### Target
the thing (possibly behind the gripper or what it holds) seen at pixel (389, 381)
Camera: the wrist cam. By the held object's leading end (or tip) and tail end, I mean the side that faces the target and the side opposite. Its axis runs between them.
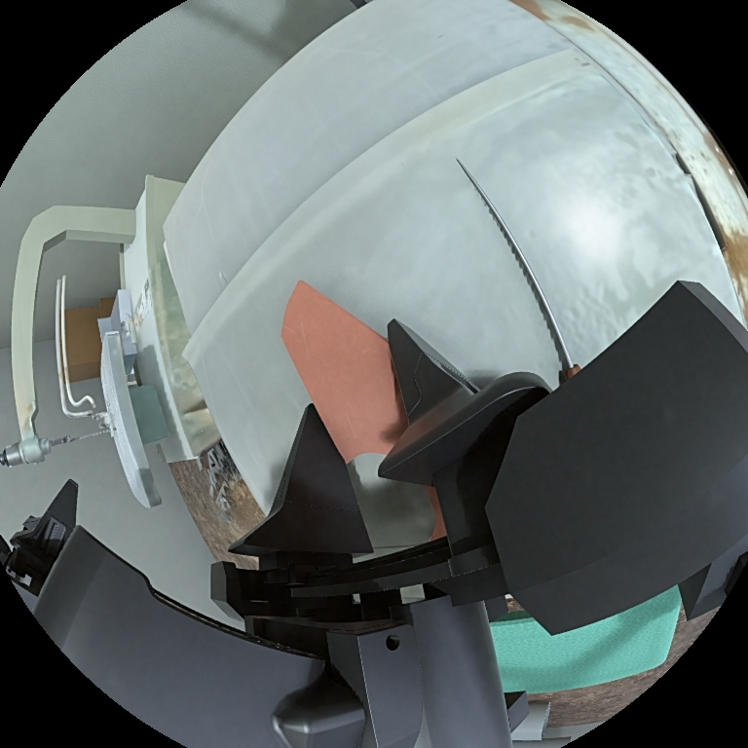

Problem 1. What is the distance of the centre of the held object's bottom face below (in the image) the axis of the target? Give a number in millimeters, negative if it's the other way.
29.8
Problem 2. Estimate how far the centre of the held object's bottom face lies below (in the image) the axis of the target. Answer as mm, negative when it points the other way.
29.8
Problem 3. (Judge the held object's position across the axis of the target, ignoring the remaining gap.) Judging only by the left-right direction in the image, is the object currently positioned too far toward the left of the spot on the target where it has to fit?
No
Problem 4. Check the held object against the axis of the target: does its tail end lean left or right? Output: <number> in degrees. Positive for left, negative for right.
1
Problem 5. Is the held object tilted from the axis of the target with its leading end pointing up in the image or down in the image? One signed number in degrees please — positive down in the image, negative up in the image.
-1
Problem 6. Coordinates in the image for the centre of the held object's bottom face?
[409, 466]
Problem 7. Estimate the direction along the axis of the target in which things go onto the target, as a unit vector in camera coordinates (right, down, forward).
[0.45, -0.24, 0.86]
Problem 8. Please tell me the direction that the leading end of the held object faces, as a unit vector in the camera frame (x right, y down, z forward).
[0.46, -0.25, 0.85]
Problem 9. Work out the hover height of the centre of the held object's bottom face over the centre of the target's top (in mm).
21.3
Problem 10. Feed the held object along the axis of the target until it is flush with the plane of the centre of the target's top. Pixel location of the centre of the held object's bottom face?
[424, 444]
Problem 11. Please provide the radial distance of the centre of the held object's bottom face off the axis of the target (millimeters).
35.6
